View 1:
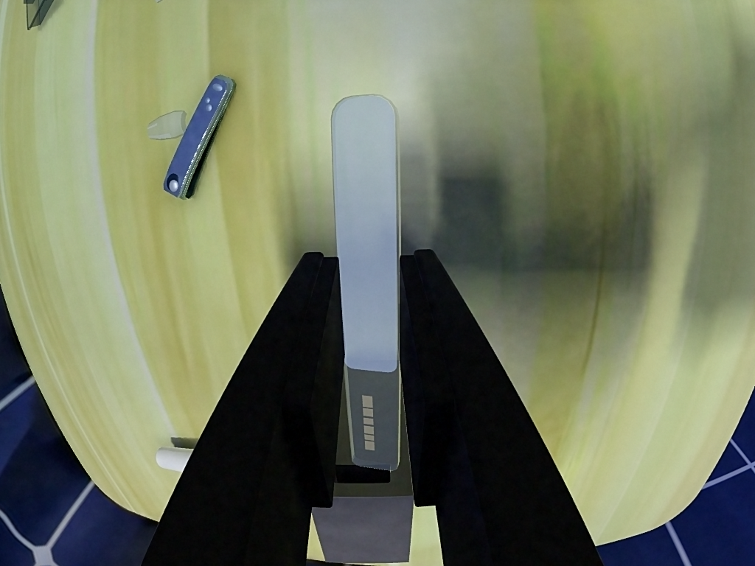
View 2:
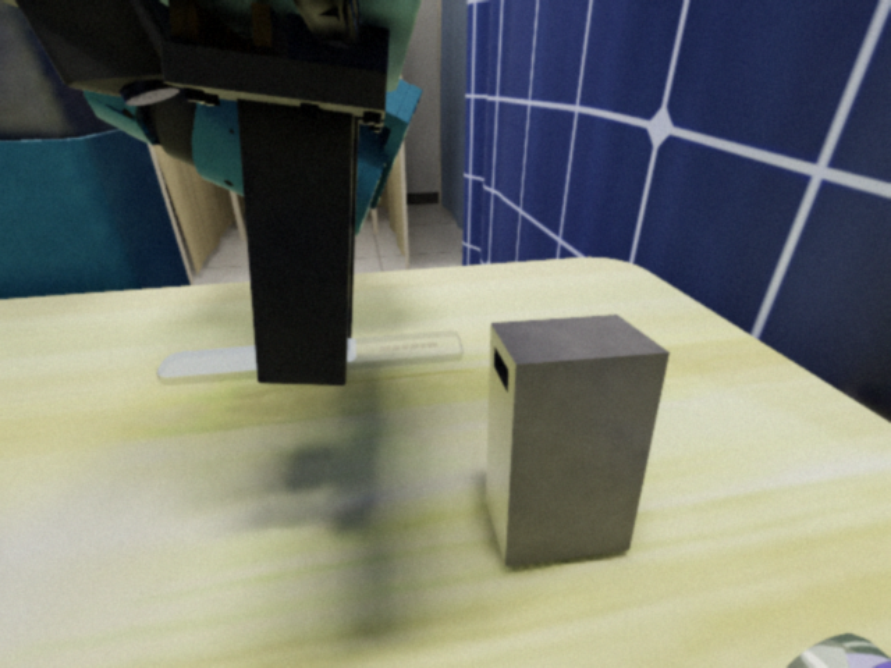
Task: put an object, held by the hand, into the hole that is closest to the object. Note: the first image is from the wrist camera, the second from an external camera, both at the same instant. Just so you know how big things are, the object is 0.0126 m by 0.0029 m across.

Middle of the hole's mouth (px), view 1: (361, 473)
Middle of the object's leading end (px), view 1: (375, 465)
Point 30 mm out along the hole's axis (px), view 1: (356, 399)
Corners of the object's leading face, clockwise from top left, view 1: (355, 458), (399, 464), (397, 472), (352, 465)
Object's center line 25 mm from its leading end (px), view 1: (373, 393)
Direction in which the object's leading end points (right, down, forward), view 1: [0.02, 0.95, 0.32]
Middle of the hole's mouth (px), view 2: (500, 368)
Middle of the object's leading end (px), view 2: (460, 344)
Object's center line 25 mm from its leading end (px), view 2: (380, 350)
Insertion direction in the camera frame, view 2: [0.99, -0.07, 0.12]
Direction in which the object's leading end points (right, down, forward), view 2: [0.99, -0.08, 0.11]
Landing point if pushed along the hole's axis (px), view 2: (498, 341)
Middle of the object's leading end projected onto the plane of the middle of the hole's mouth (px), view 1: (376, 491)
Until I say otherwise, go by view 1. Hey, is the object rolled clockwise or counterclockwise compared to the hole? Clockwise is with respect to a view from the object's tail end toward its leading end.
Clockwise
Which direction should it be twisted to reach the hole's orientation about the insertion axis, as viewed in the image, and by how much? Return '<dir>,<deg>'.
counterclockwise,13
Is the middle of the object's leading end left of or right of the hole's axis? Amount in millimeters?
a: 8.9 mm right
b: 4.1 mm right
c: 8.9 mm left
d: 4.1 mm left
b
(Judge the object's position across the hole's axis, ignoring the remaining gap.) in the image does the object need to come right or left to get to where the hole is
left
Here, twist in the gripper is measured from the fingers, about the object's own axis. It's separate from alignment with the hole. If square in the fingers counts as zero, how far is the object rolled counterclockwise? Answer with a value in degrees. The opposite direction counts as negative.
-14
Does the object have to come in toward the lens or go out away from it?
out
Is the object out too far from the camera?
No
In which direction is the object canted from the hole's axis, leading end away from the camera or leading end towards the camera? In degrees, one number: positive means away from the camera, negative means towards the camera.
-1
